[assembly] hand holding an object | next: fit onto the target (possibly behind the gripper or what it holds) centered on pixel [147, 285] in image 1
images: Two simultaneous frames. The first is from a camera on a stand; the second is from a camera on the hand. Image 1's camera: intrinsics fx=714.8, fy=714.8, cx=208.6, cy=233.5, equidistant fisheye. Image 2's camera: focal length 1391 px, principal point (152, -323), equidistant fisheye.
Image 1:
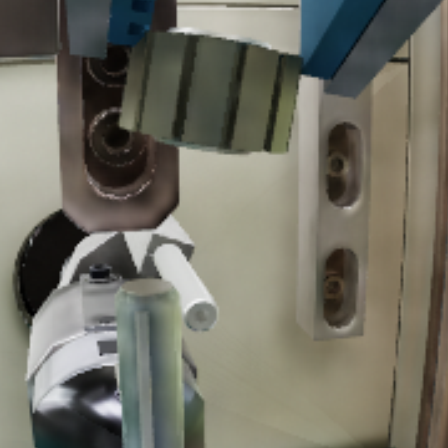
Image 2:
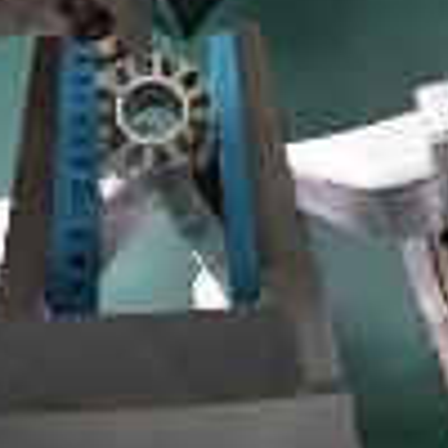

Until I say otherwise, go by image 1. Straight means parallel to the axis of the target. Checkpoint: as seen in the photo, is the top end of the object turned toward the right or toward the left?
right
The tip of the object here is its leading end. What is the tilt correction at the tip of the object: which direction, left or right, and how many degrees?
Right, 10°
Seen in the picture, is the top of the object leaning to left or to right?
right
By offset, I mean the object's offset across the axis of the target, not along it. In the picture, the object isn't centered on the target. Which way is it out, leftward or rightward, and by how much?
Rightward, 6.1 mm
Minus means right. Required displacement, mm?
6.1 mm
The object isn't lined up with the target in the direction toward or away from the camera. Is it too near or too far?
Too near
